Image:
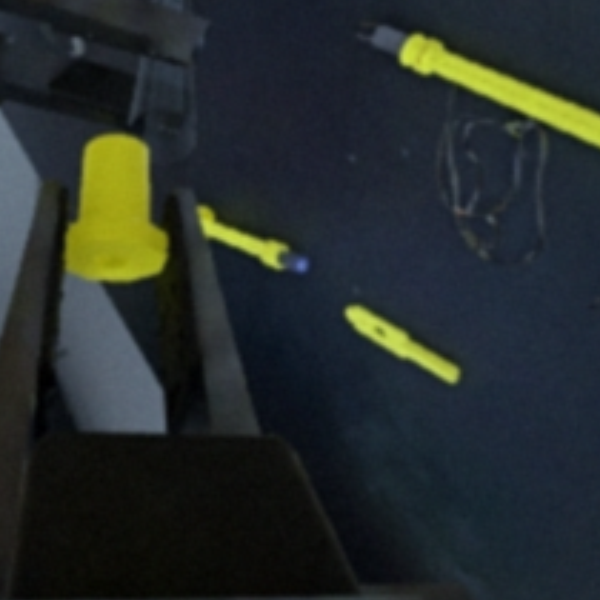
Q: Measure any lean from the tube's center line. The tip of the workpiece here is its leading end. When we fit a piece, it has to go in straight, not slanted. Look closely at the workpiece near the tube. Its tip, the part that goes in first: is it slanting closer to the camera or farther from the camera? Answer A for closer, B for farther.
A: A

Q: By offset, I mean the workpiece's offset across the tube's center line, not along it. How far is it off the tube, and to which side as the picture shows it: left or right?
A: 11.2 mm to the left

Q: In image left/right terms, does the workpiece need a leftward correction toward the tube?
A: No

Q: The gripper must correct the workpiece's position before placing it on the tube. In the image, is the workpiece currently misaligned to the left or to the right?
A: To the left

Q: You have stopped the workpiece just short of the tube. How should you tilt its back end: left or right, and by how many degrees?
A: Left, 6°

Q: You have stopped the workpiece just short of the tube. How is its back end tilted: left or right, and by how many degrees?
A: Right, 6°

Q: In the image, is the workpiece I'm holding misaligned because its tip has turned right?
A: No
